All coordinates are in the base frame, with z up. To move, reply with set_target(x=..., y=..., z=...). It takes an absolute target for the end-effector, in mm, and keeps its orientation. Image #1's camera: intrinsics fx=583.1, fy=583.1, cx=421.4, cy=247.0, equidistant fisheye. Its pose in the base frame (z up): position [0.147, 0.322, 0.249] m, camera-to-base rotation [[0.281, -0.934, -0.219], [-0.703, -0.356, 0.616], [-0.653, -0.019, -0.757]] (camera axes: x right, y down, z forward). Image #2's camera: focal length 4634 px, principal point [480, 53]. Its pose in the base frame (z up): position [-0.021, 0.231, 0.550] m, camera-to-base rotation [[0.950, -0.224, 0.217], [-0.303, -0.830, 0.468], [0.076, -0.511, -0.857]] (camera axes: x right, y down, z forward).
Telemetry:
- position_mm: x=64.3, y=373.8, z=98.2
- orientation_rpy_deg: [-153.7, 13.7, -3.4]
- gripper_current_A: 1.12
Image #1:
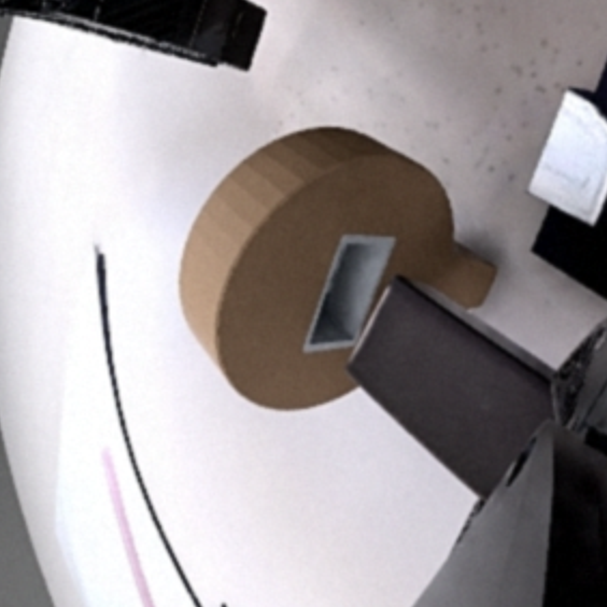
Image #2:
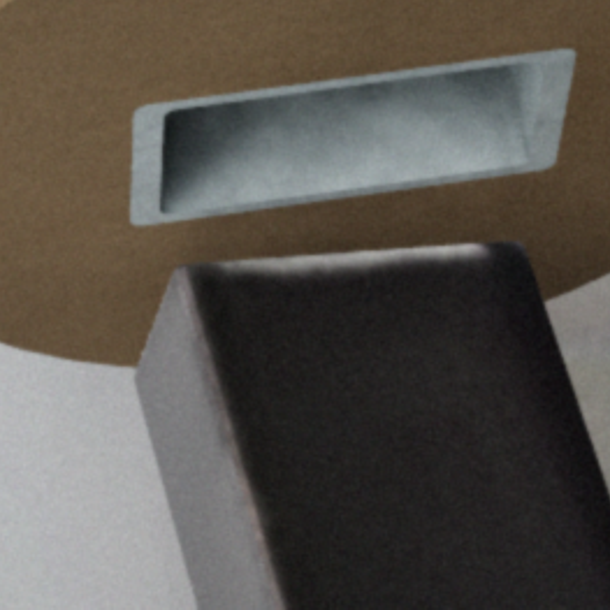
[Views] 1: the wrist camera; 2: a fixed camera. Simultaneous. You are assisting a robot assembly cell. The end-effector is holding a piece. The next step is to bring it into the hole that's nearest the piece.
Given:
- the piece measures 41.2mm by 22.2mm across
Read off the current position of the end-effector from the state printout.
x=64.3, y=373.8, z=98.2
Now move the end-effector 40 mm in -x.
set_target(x=24.3, y=373.8, z=98.2)
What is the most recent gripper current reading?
1.12 A
